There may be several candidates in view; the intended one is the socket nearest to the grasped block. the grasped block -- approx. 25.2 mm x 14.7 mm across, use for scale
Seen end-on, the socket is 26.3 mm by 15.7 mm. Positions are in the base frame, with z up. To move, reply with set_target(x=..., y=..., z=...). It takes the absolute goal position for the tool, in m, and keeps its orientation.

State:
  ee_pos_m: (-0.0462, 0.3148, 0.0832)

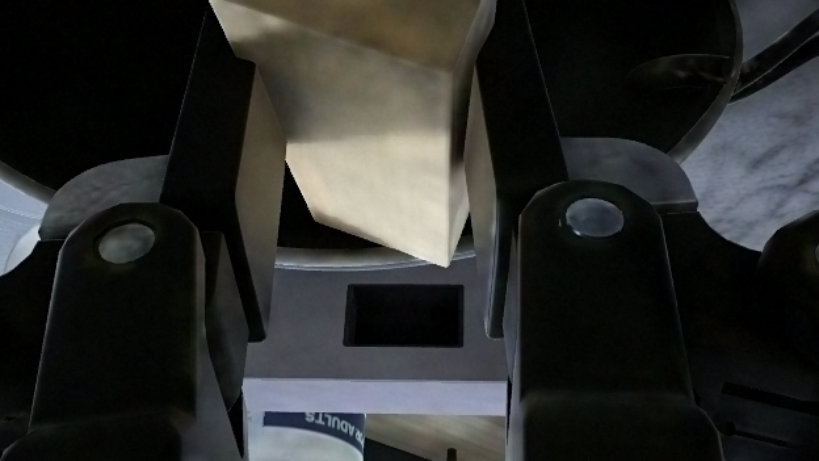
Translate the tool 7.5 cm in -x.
set_target(x=-0.1212, y=0.3148, z=0.0832)
